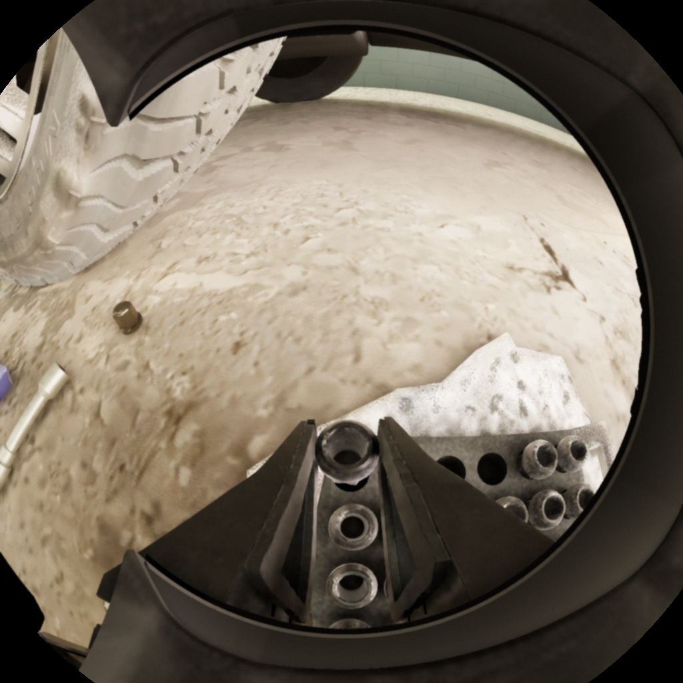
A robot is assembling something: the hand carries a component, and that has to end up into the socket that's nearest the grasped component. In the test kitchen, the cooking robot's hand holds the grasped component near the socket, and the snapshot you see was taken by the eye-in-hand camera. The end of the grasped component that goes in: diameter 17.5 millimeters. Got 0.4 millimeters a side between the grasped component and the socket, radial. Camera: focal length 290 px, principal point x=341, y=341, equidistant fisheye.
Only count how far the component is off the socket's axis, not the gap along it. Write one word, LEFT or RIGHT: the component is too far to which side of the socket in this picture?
LEFT

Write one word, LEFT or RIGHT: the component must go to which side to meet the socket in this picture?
RIGHT

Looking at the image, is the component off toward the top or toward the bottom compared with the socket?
It's off toward the bottom of the image.

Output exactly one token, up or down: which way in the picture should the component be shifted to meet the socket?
up

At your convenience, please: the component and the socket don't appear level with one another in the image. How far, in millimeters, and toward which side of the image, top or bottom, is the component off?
Toward the bottom, 2 mm
